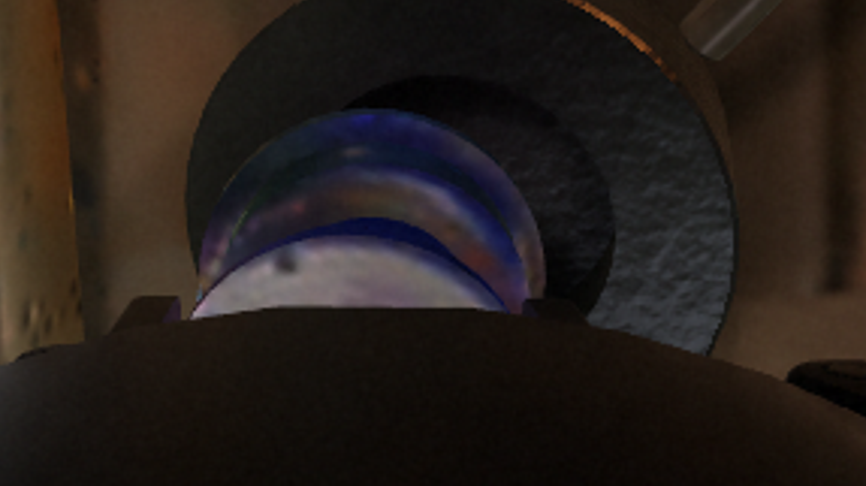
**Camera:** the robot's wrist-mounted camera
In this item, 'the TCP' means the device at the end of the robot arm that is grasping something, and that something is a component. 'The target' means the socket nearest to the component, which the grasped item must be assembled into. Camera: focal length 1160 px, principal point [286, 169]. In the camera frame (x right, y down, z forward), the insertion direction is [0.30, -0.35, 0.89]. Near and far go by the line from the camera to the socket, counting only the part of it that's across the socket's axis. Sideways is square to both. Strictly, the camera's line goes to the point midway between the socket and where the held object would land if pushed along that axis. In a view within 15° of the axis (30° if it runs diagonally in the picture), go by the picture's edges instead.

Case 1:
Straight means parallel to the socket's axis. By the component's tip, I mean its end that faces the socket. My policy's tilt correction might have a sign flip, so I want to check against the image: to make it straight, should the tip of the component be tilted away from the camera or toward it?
The tip should be tilted toward the camera.

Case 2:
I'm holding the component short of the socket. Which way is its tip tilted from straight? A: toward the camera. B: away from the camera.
B

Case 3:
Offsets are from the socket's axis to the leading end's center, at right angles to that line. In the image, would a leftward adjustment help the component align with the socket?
No

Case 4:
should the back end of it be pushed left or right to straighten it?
left

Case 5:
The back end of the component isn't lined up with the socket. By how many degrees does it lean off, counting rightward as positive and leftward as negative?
+10°

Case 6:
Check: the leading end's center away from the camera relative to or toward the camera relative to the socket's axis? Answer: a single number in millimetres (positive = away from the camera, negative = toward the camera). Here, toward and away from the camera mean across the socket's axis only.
4

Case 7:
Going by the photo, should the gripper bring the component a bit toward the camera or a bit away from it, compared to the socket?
A bit toward the camera, 4 mm.

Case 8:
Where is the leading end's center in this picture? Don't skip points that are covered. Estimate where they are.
[364, 285]

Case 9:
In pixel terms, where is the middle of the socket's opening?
[442, 242]

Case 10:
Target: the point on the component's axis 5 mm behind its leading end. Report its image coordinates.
[363, 296]

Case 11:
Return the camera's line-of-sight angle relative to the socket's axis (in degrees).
27°

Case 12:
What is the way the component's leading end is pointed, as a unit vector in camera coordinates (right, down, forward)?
[0.07, -0.26, 0.96]

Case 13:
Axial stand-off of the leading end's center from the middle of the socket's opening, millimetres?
18 mm

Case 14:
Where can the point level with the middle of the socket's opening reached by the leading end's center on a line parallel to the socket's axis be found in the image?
[389, 239]
